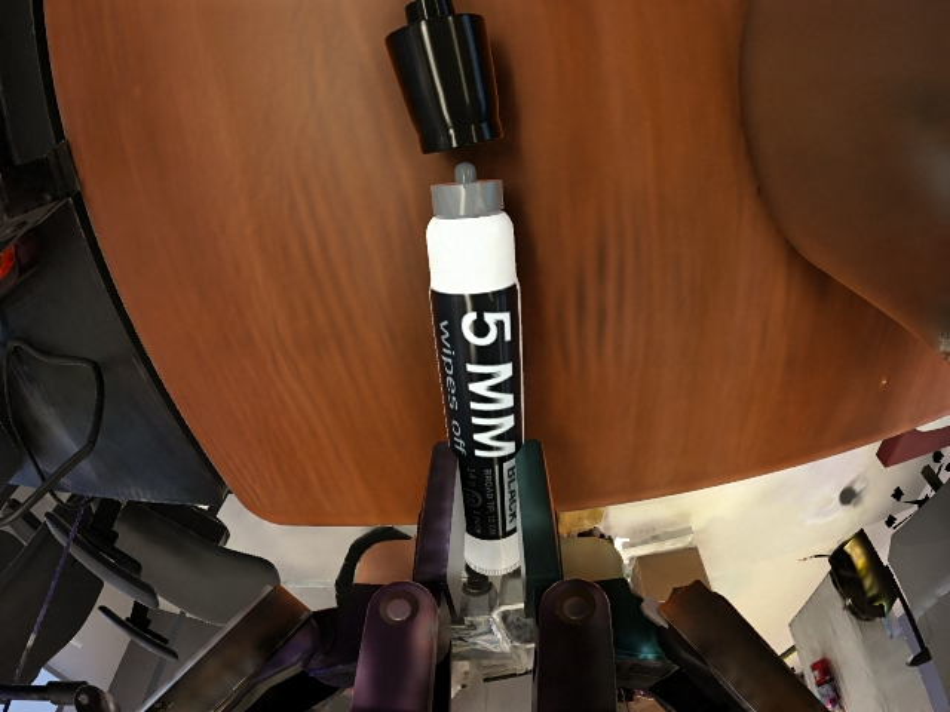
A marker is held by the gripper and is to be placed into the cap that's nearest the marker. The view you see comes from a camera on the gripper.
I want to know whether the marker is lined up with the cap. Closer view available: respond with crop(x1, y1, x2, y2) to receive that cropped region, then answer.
crop(320, 80, 630, 390)
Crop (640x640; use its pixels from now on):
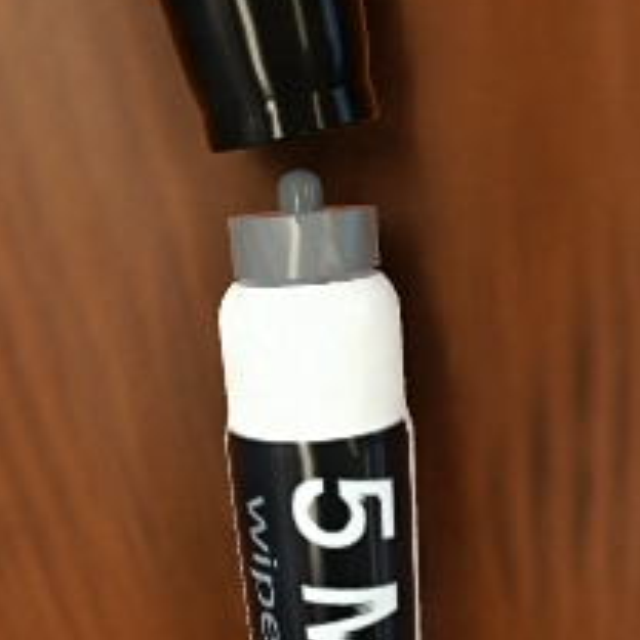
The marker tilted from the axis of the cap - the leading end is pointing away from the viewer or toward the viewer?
Away
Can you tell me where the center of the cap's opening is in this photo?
(294, 134)
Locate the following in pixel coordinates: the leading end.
(298, 168)
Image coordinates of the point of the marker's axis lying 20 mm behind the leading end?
(315, 384)
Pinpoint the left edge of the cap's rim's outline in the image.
(217, 152)
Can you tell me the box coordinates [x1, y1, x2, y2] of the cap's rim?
[217, 118, 369, 152]
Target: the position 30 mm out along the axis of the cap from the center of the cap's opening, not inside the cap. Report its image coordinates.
(361, 433)
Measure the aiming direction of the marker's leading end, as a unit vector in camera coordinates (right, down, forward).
[-0.08, -0.90, -0.43]
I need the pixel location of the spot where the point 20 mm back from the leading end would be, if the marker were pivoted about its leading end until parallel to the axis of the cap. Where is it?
(344, 374)
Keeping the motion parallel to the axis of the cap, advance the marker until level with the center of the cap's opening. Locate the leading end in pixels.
(290, 135)
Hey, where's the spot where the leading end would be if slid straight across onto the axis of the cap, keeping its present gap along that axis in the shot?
(301, 166)
